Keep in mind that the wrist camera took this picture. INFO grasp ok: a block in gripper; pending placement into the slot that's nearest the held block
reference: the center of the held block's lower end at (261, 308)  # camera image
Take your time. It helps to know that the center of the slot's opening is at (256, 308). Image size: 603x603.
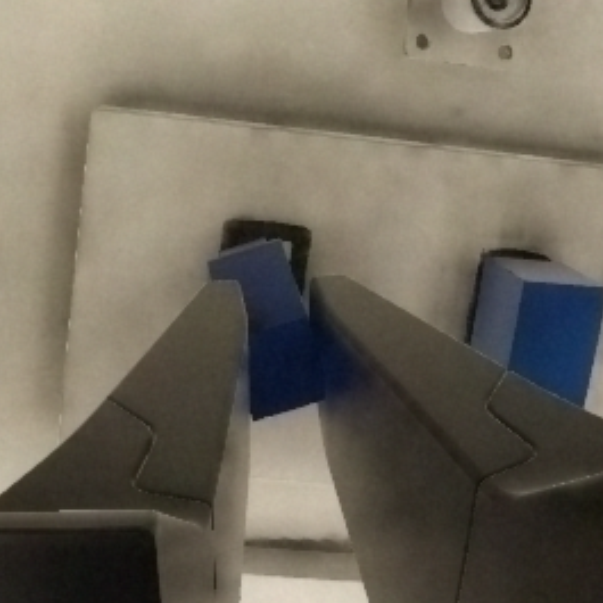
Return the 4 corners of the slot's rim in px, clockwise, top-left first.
(238, 235), (293, 241), (274, 379), (219, 373)

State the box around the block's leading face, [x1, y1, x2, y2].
[218, 237, 302, 377]

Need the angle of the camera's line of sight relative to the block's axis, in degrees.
15

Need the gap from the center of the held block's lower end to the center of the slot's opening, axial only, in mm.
0.3

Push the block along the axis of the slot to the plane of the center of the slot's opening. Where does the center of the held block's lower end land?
(261, 308)

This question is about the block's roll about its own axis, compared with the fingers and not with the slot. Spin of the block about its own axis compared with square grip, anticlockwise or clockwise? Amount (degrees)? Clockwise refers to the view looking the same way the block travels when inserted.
14 degrees anticlockwise

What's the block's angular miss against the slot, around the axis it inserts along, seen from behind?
24 degrees counterclockwise

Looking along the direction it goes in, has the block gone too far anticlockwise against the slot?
Yes

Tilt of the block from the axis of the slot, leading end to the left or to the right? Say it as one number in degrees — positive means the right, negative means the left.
0

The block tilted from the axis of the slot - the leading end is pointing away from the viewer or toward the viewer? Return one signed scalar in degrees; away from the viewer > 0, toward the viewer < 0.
0

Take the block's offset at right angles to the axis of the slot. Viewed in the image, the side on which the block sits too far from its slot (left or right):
Right

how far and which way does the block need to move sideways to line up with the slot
0.6 mm left

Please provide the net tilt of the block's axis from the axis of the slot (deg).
0
